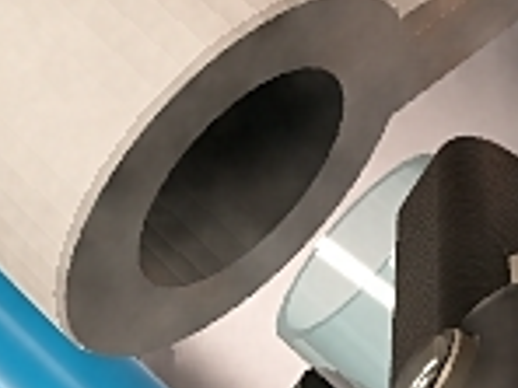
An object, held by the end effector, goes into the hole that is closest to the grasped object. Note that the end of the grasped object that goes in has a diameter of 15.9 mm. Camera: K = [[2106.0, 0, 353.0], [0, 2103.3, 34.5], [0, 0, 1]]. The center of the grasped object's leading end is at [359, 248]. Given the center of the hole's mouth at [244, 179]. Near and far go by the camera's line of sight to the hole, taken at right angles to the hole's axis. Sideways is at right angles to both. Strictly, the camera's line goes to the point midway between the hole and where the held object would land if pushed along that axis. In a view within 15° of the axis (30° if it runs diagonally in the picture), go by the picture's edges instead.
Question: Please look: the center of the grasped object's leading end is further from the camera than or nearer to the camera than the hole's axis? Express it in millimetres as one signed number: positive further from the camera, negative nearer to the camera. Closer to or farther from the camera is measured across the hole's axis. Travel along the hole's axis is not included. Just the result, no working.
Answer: 11.0

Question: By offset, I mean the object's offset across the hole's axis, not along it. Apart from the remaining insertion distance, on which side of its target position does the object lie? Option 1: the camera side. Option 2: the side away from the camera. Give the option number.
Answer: 2

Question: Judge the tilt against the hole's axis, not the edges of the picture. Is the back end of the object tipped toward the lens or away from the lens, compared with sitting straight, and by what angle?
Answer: Away from the lens, 6°

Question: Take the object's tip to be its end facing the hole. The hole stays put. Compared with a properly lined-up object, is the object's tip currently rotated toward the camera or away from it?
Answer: The tip is rotated 6° toward the camera.
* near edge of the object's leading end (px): [333, 223]
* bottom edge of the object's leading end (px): [280, 339]
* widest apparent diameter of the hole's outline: 276 px
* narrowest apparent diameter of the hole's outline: 119 px
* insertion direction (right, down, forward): [-0.69, -0.58, 0.44]
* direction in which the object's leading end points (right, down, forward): [-0.73, -0.59, 0.34]
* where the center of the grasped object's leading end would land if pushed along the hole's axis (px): [315, 208]
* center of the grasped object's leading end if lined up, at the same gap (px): [291, 221]
